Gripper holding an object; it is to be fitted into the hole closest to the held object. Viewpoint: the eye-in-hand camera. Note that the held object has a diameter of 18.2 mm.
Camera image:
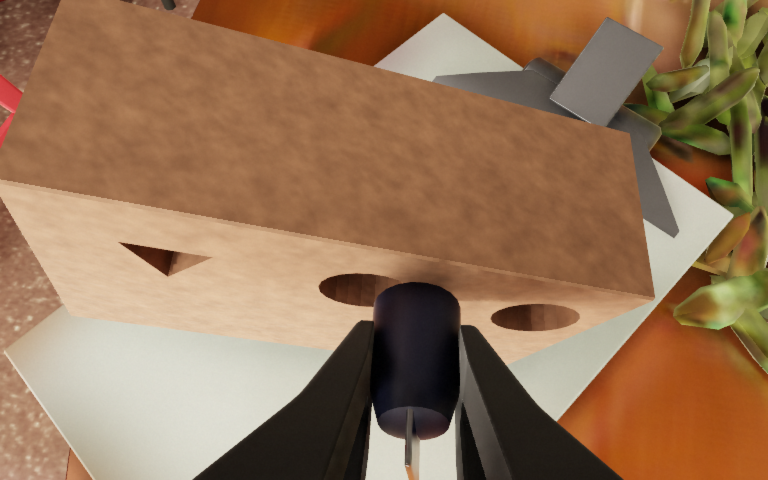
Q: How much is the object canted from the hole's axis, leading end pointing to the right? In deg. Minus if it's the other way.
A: 1
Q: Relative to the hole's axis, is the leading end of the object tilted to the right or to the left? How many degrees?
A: Right, 1°
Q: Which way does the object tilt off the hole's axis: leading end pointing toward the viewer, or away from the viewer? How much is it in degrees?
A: Away, 19°
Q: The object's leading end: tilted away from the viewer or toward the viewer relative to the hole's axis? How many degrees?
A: Away, 19°
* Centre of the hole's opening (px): x=365, y=291
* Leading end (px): x=416, y=310
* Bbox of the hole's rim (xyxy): [318, 273, 412, 306]
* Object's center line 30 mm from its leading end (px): x=412, y=446
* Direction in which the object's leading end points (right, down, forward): [0.06, -0.72, 0.70]
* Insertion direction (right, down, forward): [0.05, -0.90, 0.43]
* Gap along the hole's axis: 3.8 mm
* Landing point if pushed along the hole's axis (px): x=417, y=293
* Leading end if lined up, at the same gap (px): x=364, y=308
